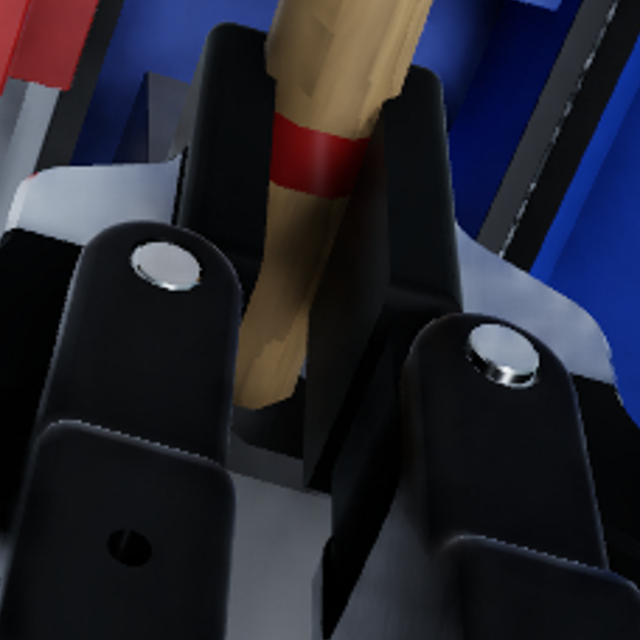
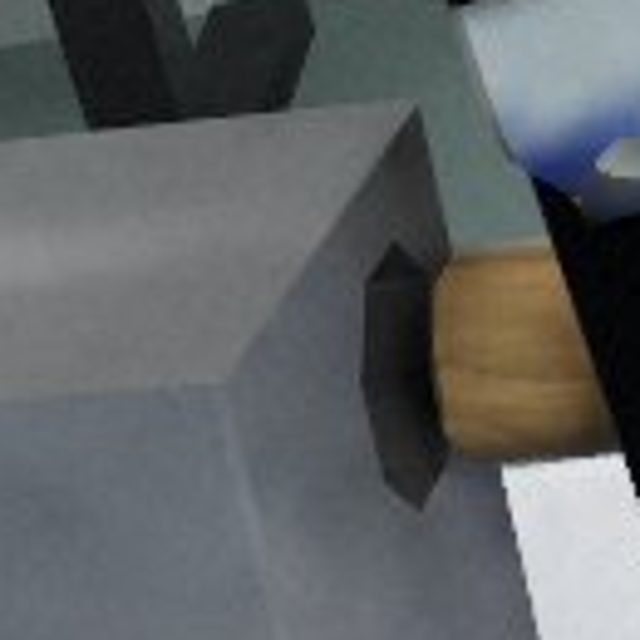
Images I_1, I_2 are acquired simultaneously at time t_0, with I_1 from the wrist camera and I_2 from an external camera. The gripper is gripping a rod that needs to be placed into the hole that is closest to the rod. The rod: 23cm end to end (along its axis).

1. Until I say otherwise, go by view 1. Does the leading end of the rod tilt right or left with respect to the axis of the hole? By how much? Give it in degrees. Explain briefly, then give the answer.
Leading end at (226, 374)
30 mm back along its center line: (321, 95)
If it were straight, that would be at (338, 104)
The difference has a component of 18.6 px left
At about 11.19 px/mm, that's 18.6 / 11.19 = 1.7 mm
Its rear end leans asin(1.7 / 30) = 3° that way, so its leading end points right
So: 3° right
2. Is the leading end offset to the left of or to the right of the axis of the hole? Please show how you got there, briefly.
Leading end at (226, 374), hole at (272, 405)
Gap along the axis ≈ 1.2 mm
Pushed straight in, it lands at (222, 384)
Its miss has a component of 53.8 px left
Scale that way ≈ 10.54 px/mm
Offset = 53.8 / 10.54 = 5.1 mm
So: Left
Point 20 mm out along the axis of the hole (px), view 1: (346, 231)
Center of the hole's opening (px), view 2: (407, 376)
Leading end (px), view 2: (453, 355)
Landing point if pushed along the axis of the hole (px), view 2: (433, 357)
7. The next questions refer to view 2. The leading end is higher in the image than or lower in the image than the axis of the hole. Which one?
Higher
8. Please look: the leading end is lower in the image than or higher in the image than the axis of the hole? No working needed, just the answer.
Higher
